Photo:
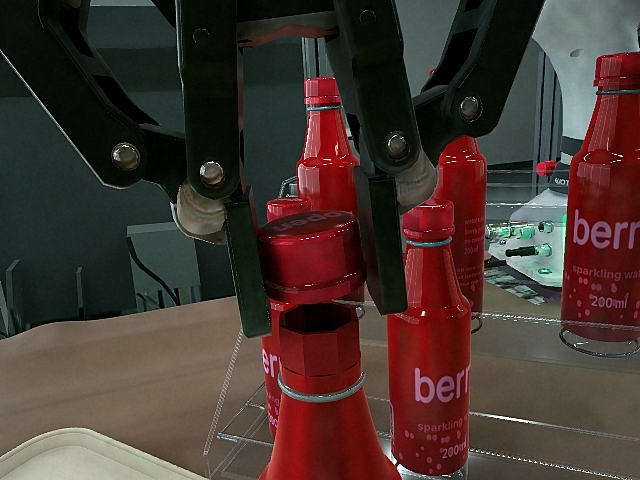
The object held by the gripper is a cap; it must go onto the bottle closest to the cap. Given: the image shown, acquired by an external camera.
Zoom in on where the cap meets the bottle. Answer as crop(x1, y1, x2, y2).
crop(210, 150, 400, 340)
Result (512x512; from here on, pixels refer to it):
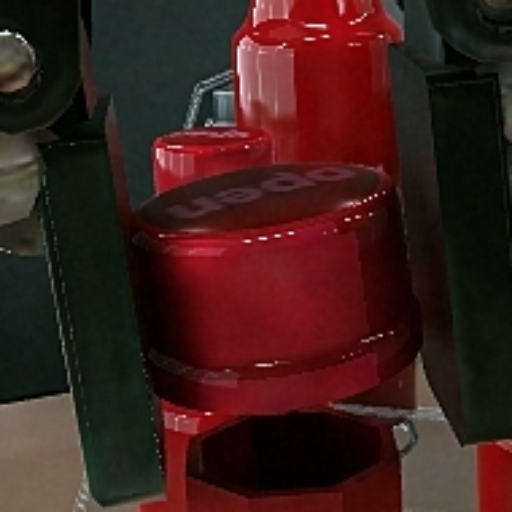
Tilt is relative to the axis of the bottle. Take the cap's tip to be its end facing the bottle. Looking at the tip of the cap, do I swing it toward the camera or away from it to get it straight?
Toward
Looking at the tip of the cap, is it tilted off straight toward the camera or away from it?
Away
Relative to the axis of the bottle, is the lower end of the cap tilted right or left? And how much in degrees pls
5° right
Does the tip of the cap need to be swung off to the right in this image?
No.
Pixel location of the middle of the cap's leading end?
(284, 353)
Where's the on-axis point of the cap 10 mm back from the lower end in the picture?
(270, 263)
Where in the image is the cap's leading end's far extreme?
(281, 306)
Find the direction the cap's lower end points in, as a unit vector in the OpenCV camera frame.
[0.14, 0.95, 0.29]
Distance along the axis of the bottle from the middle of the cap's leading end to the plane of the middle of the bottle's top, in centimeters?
1.10 cm
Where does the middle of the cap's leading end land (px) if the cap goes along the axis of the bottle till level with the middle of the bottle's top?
(290, 450)
